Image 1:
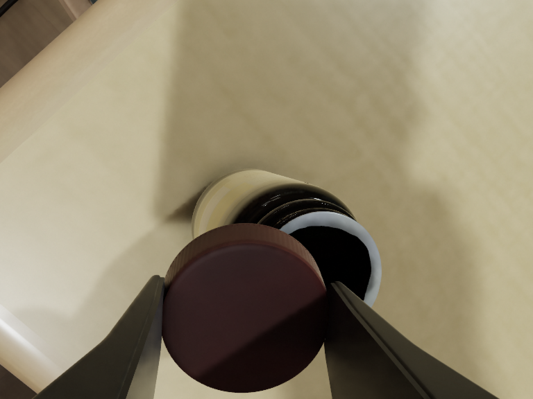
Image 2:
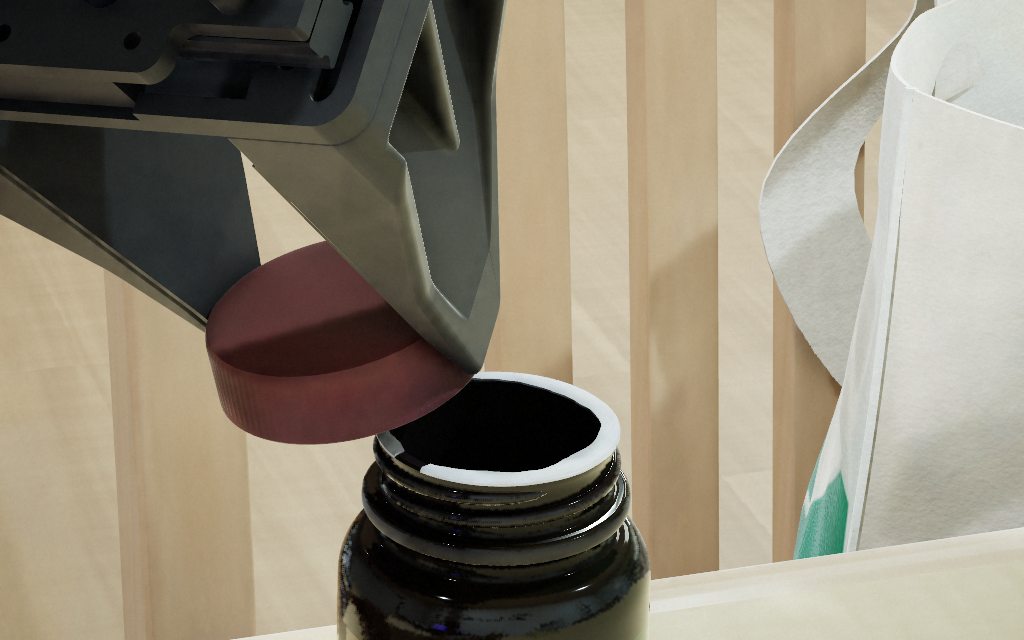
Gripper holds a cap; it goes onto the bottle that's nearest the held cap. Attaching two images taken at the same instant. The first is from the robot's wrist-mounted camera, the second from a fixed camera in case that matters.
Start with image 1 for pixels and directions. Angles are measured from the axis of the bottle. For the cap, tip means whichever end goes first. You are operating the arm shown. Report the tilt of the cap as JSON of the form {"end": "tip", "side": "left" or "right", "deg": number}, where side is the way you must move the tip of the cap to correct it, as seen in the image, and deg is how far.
{"end": "tip", "side": "left", "deg": 9}

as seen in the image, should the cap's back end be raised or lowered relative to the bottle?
it should be raised.

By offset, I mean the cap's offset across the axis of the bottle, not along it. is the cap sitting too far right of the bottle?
no

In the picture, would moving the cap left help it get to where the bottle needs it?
No

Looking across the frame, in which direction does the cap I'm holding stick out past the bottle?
To the left.

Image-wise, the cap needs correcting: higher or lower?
Higher

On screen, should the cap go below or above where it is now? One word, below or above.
above

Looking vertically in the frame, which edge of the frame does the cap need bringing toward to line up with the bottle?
The top edge
